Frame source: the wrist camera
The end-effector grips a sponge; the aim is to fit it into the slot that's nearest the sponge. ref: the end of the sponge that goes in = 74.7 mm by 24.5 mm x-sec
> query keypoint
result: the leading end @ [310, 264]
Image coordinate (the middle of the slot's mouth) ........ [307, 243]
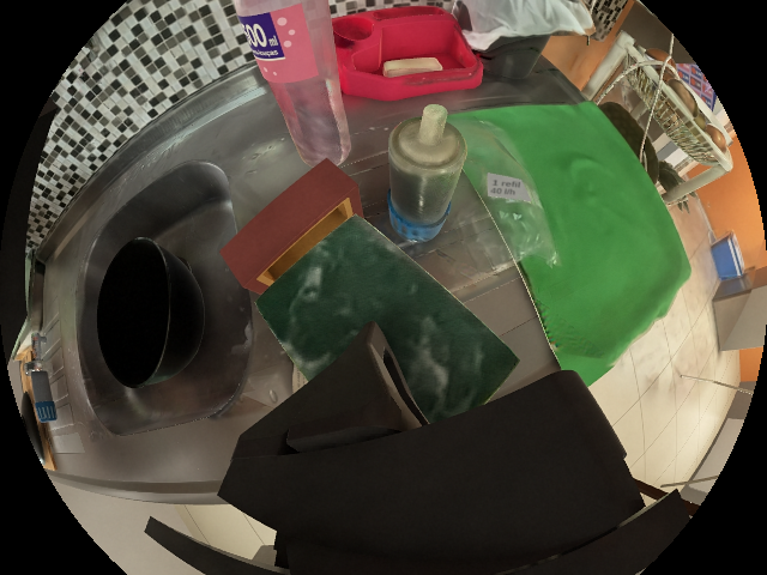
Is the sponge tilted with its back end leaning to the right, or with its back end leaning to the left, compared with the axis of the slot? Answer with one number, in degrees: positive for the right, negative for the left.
0
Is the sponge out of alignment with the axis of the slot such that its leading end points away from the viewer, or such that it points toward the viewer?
Away
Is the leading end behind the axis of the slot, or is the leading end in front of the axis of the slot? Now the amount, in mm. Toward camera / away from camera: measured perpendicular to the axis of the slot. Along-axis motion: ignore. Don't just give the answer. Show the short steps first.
Leading end at [310, 264], slot at [307, 243]
Gap along the axis ≈ 29.1 mm
Pushed straight in, it lands at [282, 232]
Its miss has a component of 25.1 px toward the viewer
Scale that way ≈ 0.72 px/mm
Offset = 25.1 / 0.72 = 34.9 mm
Answer: 34.9 mm in front
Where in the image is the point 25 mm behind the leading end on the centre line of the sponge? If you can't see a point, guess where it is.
[336, 293]
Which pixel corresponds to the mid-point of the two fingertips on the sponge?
[379, 334]
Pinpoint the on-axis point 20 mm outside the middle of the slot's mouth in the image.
[324, 262]
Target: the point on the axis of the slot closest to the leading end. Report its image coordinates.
[332, 271]
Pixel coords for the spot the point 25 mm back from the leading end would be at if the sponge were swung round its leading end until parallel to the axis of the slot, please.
[339, 296]
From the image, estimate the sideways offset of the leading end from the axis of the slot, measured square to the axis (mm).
35.8
